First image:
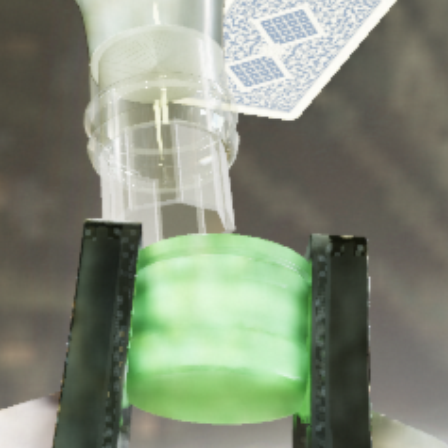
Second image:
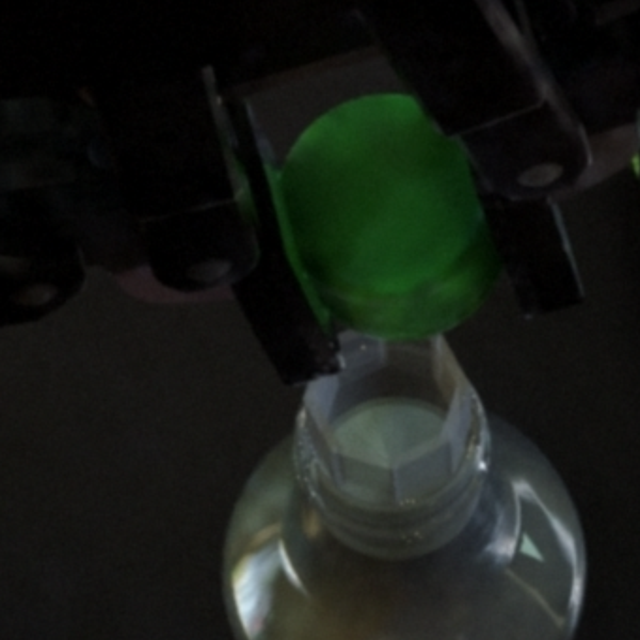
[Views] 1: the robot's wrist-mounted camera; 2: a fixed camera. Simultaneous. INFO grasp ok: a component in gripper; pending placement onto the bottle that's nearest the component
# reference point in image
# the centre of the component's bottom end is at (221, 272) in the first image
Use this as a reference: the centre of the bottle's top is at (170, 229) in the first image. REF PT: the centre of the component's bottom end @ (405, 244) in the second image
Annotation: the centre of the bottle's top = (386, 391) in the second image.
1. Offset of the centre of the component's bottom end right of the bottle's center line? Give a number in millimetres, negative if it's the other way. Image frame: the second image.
3.9
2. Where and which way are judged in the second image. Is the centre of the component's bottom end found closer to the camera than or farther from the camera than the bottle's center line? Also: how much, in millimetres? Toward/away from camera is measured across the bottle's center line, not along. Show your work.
The second image: leading end at (405, 244), bottle at (386, 391)
The first image: leading end at (221, 272), bottle at (170, 229)
Let g be the gap along the axis, d the offset away from the second image's camera, and s the offset to the right in the second image
s ≈ 3.9 mm
In the second image it looks 17.3 mm out along the axis: 0.36 g + 0.93 d - 0.01 s = 17.3
In the first image it looks 6.4 mm out along the axis: 0.9 g - 0.44 d + 0.08 s = 6.4
Solving: g = 13.4 mm, d = 13.5 mm
So: farther, 13.5 mm
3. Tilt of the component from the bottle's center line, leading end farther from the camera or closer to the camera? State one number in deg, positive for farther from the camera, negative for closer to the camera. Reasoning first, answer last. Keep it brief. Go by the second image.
Leading end at (405, 244)
10 mm back along its center line: (391, 213)
If it were straight, that would be at (402, 210)
The difference has a component of 1.9 px closer to the camera
At about 7.78 px/mm, that's 1.9 / 7.78 = 0.2 mm
Its tail end leans asin(0.2 / 10) = 1° that way, so its leading end points farther from the camera
So: 1
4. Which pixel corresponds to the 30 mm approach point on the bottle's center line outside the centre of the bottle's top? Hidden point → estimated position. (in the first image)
(184, 423)
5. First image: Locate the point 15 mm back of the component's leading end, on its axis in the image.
(216, 380)
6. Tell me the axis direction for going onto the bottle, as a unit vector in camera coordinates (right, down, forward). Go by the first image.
[-0.10, -0.86, 0.49]
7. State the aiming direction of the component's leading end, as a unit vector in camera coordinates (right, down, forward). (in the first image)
[0.04, -0.87, 0.50]
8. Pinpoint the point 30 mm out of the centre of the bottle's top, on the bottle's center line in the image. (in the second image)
(376, 297)
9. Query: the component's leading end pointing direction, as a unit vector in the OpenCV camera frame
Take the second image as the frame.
[0.16, 0.35, 0.92]
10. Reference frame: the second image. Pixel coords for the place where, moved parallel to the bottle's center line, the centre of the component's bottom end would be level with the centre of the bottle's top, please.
(408, 287)
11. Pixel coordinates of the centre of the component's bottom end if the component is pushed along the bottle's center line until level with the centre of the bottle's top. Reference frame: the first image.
(212, 187)
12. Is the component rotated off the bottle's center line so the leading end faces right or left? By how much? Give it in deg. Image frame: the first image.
right, 8°
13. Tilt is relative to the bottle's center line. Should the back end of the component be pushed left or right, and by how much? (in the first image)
Right, 8°
